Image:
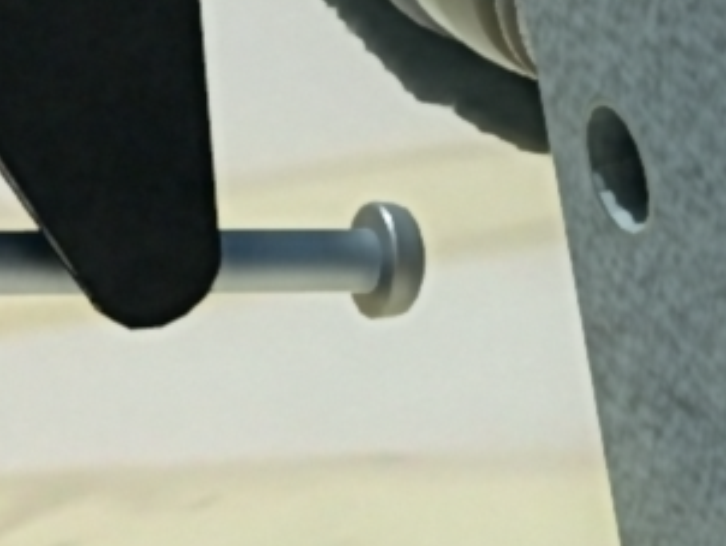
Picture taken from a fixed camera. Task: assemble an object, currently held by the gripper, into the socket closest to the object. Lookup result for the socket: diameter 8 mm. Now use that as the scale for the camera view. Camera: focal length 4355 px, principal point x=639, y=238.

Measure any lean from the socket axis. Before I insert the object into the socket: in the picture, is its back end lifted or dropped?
Lifted
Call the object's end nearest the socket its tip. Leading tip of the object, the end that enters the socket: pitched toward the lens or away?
Away
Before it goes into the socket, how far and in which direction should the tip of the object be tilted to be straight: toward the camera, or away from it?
6° toward the camera
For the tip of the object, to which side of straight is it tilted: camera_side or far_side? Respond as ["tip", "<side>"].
["tip", "far_side"]
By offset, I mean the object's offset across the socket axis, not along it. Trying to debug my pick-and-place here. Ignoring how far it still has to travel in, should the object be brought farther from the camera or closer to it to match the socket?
Farther
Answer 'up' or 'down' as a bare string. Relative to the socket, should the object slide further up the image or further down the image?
up
